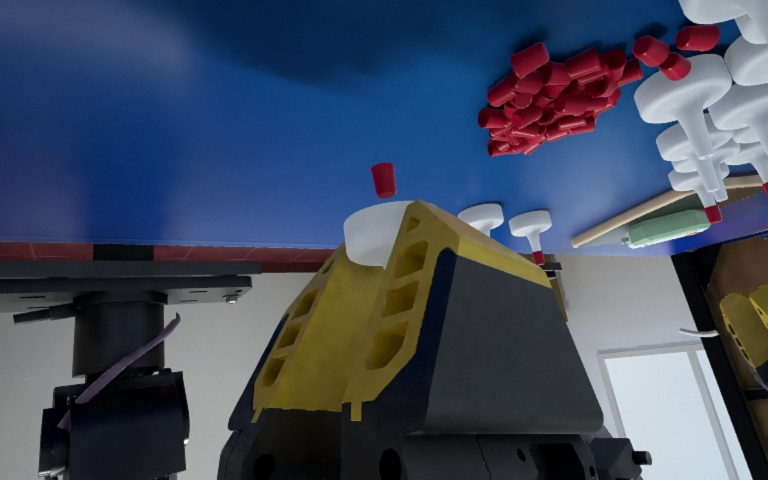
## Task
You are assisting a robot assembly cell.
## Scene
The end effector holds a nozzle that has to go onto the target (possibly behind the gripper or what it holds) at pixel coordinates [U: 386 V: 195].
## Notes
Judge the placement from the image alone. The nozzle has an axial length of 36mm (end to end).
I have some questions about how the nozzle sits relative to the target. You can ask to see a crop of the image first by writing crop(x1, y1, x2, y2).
crop(330, 140, 480, 290)
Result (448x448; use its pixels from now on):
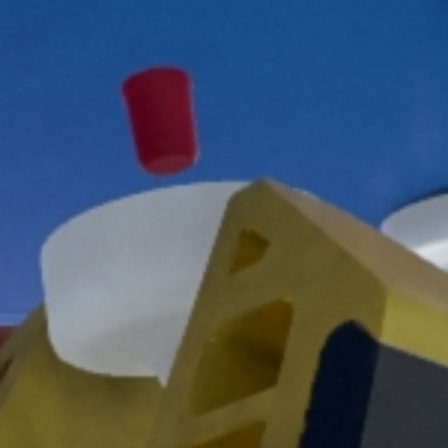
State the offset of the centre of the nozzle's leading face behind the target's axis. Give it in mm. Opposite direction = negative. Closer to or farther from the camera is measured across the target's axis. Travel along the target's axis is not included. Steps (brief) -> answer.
Leading end at (185, 240), target at (169, 165)
Gap along the axis ≈ 10.7 mm
Pushed straight on, it lands at (171, 150)
Its miss has a component of 14.7 px toward the viewer
Scale that way ≈ 3.29 px/mm
Offset = 14.7 / 3.29 = 4.5 mm
So: -4.5
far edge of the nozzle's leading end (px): (192, 284)
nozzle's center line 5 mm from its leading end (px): (192, 282)
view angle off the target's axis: 68 degrees
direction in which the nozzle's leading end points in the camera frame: [-0.13, -0.95, 0.30]
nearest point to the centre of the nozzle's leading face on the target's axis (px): (183, 252)
